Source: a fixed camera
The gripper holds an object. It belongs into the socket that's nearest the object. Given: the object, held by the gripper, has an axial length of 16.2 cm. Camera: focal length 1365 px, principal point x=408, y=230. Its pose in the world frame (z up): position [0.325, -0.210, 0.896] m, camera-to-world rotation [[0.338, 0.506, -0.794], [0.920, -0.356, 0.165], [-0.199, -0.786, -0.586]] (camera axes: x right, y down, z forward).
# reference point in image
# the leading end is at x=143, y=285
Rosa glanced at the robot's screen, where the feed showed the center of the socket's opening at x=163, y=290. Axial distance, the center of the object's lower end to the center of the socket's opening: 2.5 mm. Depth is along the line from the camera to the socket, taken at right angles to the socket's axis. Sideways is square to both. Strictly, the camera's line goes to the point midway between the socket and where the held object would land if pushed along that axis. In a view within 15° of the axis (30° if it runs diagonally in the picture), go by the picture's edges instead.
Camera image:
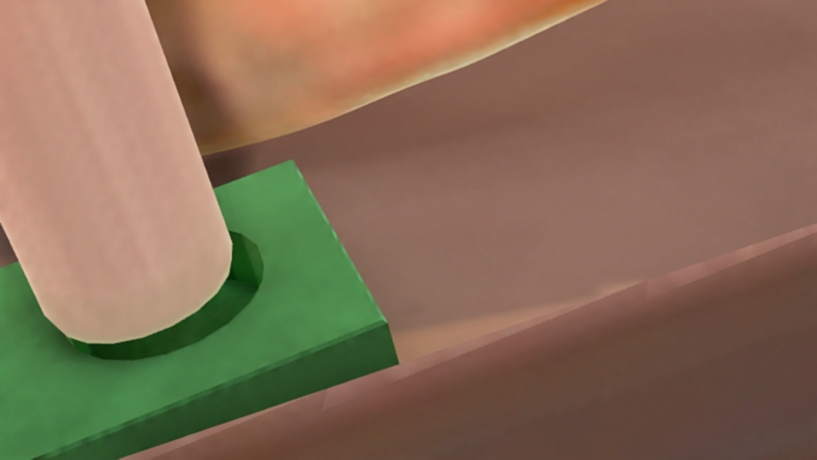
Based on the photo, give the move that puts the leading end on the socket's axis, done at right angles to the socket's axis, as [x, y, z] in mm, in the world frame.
[0.0, 3.0, 0.0]

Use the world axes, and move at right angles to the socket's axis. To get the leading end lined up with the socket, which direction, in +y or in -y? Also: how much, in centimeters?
0.3 cm +y

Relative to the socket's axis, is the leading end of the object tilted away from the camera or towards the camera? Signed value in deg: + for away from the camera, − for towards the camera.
-3

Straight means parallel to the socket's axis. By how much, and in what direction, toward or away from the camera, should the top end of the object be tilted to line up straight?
3° toward the camera

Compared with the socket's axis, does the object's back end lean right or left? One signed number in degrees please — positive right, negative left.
0

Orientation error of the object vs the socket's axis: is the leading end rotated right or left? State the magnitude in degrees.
0°
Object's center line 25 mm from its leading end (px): x=94, y=168
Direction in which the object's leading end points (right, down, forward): [0.22, 0.81, 0.54]
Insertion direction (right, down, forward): [0.20, 0.79, 0.59]
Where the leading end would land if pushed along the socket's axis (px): x=147, y=296
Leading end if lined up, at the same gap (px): x=159, y=279
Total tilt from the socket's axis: 3°
